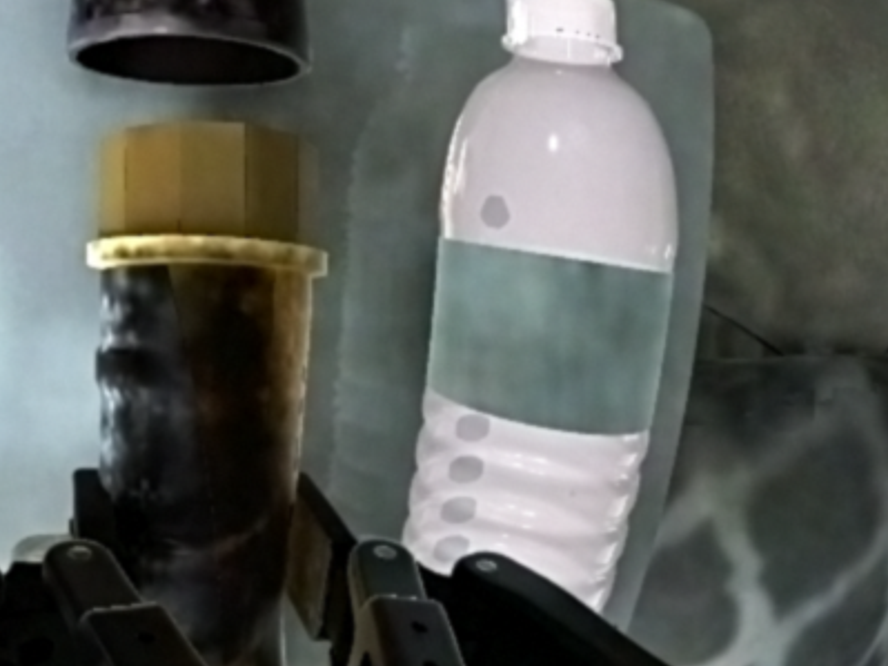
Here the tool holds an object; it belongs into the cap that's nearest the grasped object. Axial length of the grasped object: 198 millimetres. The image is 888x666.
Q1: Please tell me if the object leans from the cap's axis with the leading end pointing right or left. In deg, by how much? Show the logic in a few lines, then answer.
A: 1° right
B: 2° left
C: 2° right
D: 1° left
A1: Leading end at [208, 148]
50 mm back along its center line: [203, 383]
If it were straight, that would be at [196, 380]
The difference has a component of 6.9 px right
At about 4.66 px/mm, that's 6.9 / 4.66 = 1.5 mm
Its back end leans asin(1.5 / 50) = 2° that way, so its leading end points left
=> B
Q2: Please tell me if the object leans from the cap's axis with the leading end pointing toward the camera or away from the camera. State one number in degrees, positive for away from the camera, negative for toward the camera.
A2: 6
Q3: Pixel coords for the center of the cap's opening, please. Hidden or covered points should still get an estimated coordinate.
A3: [188, 63]
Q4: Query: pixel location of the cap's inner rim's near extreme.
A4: [187, 35]
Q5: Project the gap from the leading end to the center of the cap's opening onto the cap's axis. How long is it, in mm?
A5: 18.5 mm
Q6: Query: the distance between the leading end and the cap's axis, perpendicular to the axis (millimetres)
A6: 4.8 mm
